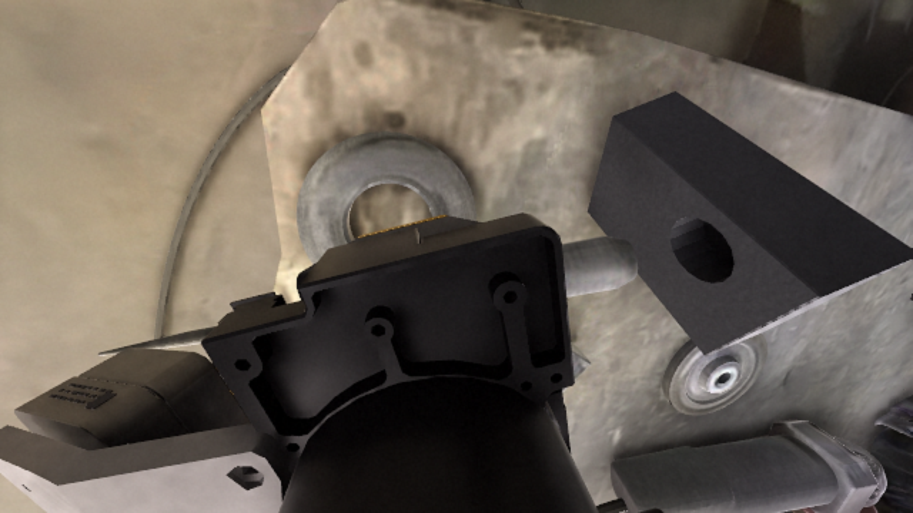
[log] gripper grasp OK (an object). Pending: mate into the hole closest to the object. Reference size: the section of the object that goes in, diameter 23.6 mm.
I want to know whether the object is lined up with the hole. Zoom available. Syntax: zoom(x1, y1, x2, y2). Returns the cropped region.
zoom(540, 100, 810, 370)
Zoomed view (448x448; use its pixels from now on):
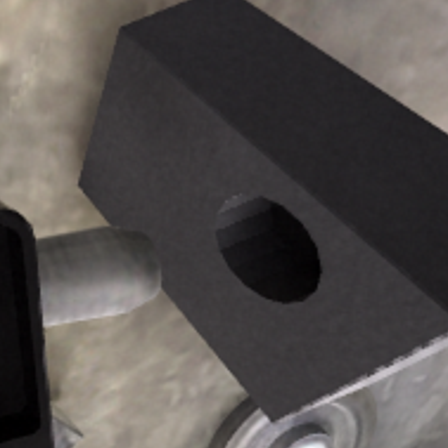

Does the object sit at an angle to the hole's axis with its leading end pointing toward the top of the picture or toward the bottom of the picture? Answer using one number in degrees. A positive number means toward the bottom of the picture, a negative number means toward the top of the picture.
13

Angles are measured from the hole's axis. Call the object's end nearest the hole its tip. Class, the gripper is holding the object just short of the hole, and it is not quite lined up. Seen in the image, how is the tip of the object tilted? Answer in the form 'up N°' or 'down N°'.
down 13°

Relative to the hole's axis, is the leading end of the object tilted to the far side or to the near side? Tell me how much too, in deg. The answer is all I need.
5 degrees to the near side

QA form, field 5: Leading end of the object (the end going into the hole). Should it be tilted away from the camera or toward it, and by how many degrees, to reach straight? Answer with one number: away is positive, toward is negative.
5°

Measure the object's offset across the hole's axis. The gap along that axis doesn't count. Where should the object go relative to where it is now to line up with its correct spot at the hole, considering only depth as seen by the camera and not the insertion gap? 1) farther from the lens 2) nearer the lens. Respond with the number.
2

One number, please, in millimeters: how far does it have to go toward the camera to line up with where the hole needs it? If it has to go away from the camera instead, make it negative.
+7 mm

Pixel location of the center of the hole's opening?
(262, 249)

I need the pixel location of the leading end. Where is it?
(144, 263)

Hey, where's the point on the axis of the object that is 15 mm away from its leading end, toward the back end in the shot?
(86, 274)

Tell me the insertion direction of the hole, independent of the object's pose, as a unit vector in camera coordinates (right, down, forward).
[0.93, -0.38, 0.03]

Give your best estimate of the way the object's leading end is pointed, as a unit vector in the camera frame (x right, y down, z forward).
[0.98, -0.19, -0.11]

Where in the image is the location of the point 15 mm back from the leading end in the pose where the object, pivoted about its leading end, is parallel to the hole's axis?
(92, 285)

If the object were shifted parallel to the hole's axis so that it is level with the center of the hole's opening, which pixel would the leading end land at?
(227, 229)

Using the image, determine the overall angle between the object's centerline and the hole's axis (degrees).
14
